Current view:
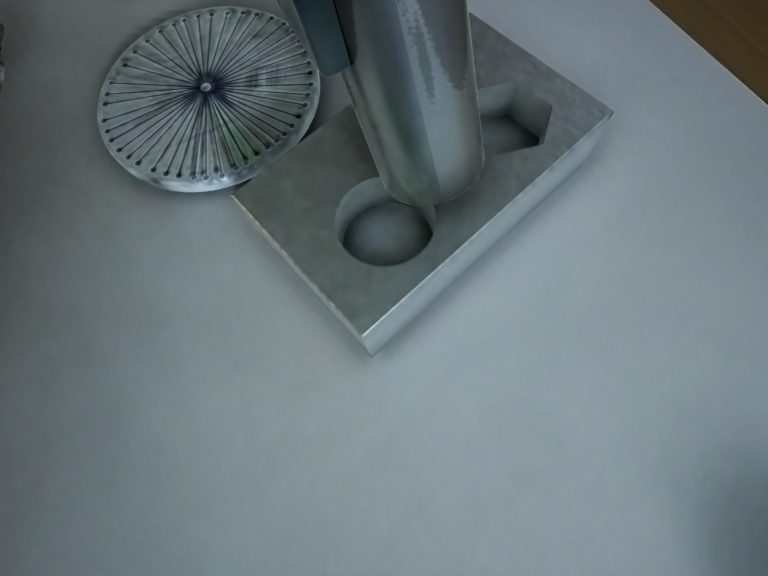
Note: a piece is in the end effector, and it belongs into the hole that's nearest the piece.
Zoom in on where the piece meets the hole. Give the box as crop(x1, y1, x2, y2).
crop(200, 0, 610, 410)
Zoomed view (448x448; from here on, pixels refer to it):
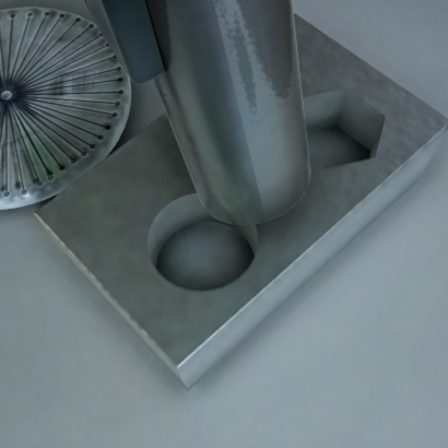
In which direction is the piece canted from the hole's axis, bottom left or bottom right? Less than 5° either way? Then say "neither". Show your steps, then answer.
Bottom at [253, 182]
30 mm back along its center line: [230, 90]
If it were straight, that would be at [258, 104]
The difference has a component of 26.6 px left
At about 4.35 px/mm, that's 26.6 / 4.35 = 6.1 mm
Its top leans asin(6.1 / 30) = 12° that way, so its bottom points right
So: right
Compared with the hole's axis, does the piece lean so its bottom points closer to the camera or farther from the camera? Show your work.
If it were straight, the piece would be seen about 35° from end-on
It's seen about 46° from end-on
Its top leans 46 - 35 = 11° farther from the camera, so its bottom points closer to the camera
So: closer
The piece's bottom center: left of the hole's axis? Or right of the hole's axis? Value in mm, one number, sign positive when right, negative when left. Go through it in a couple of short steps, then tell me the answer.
Bottom at [253, 182], hole at [202, 239]
Gap along the axis ≈ 11.6 mm
Pushed straight in, it lands at [252, 204]
Its miss has a component of 51.2 px right
Scale that way ≈ 3.28 px/mm
Offset = 51.2 / 3.28 = 15.6 mm
So: 15.6
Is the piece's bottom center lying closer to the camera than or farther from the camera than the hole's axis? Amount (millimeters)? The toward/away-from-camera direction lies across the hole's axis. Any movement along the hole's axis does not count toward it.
11.4 mm farther
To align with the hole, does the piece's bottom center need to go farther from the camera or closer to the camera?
closer
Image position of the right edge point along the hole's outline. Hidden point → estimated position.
[257, 237]
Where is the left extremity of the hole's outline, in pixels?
[147, 241]
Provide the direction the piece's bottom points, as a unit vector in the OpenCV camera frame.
[0.27, 0.50, 0.83]
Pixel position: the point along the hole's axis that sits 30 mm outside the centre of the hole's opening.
[194, 180]
